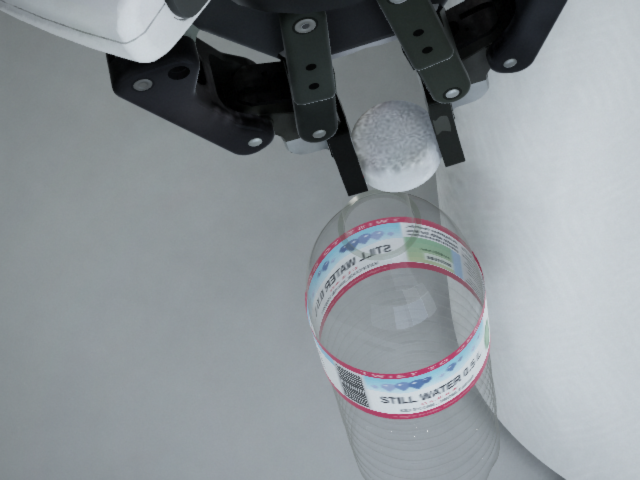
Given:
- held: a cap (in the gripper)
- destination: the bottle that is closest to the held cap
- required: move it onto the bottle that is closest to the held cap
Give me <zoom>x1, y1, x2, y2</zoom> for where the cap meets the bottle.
<zoom>290, 70, 500, 280</zoom>
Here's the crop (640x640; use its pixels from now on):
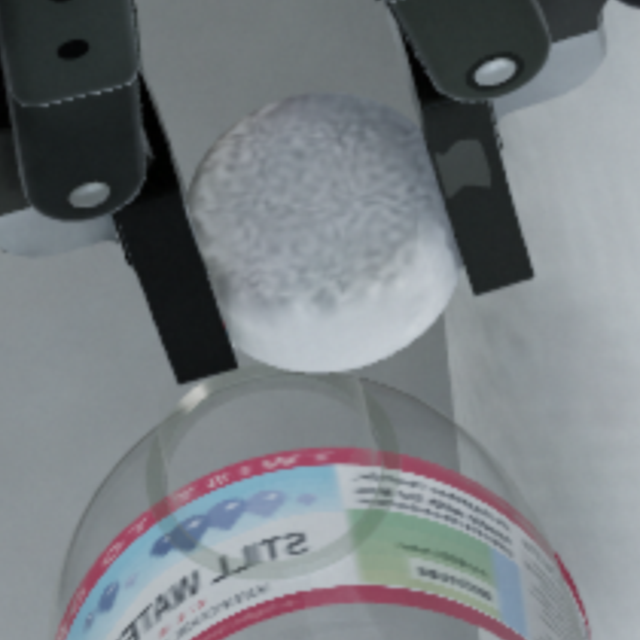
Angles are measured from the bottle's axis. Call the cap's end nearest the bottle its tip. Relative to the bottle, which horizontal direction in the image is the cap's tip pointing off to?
Right
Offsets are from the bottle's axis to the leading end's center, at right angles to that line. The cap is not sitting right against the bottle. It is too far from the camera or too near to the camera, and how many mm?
Too far from the camera, by 8 mm.
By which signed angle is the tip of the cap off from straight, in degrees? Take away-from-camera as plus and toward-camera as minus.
+3.4°
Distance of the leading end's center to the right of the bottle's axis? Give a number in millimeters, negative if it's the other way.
10
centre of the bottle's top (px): [261, 415]
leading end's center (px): [330, 257]
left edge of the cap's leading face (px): [198, 288]
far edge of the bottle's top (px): [244, 330]
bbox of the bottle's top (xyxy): [157, 328, 365, 504]
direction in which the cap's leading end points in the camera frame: [0.20, 0.46, 0.87]
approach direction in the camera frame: [0.15, 0.52, 0.84]
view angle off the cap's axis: 32.1°
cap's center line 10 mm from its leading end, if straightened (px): [320, 201]
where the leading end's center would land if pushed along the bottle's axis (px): [344, 334]
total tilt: 4.9°
